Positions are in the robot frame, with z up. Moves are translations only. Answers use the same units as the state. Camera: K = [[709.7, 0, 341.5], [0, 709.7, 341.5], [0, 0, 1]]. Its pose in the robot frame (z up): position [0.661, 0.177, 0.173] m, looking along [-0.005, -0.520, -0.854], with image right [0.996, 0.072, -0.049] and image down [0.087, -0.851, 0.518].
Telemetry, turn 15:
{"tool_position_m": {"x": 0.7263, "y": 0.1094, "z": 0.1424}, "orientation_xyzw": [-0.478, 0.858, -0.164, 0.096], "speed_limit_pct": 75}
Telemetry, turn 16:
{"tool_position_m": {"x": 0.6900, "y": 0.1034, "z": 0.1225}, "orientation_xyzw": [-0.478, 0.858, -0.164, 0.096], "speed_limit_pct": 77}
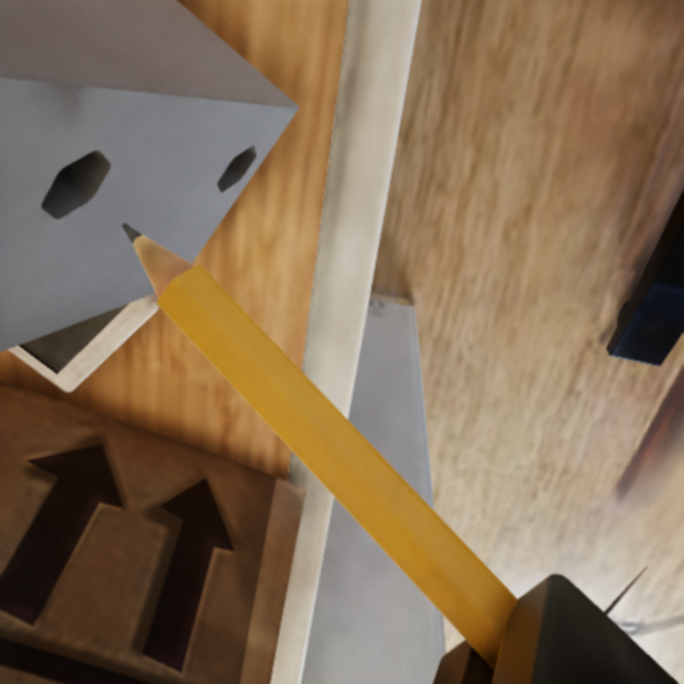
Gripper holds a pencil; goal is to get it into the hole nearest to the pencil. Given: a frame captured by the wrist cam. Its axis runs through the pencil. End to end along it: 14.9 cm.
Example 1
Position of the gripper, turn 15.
{"x": 0.7263, "y": 0.1094, "z": 0.1424}
